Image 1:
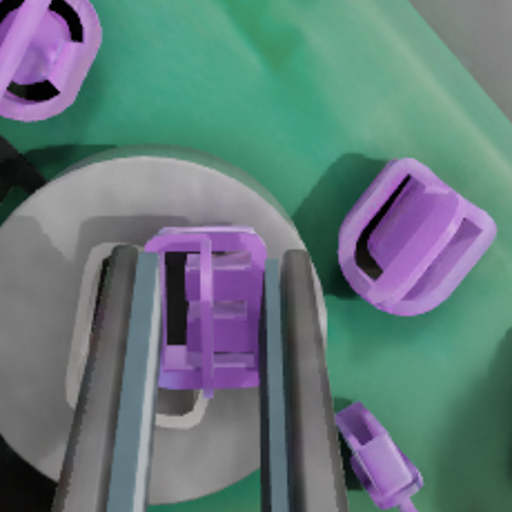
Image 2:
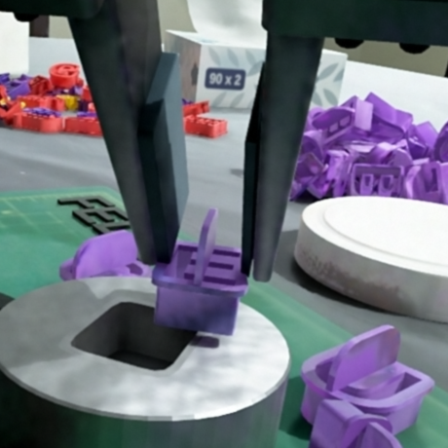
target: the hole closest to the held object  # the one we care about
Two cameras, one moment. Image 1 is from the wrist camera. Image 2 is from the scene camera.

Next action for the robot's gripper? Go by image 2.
Twist the held object 11.4° clockwise, as seen from its tail end. Move the held object 13.3 mm left and 8.5 mm towards the camera. Then guide it straight in.

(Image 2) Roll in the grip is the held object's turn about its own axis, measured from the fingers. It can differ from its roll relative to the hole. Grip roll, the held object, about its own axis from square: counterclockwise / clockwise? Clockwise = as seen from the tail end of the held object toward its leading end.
counterclockwise

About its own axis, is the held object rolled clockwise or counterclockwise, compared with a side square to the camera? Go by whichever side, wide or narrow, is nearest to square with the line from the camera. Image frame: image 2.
clockwise
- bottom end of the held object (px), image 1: [208, 289]
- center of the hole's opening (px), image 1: [146, 336]
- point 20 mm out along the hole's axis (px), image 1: [136, 382]
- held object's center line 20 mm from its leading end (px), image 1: [207, 331]
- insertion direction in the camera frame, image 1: [-0.02, -0.11, 0.99]
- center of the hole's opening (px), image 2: [140, 332]
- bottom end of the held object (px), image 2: [200, 308]
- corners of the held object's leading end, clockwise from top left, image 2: [171, 284], [242, 294], [233, 336], [152, 324]
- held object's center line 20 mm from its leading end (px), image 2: [208, 228]
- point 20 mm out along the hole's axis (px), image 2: [147, 251]
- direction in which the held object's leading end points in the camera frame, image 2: [-0.07, 0.90, 0.42]
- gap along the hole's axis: 3.8 mm
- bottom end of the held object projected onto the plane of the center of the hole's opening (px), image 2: [198, 323]
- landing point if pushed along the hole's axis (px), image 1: [208, 283]

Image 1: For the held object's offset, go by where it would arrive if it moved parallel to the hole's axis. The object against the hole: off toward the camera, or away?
toward the camera

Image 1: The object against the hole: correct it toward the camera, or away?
away
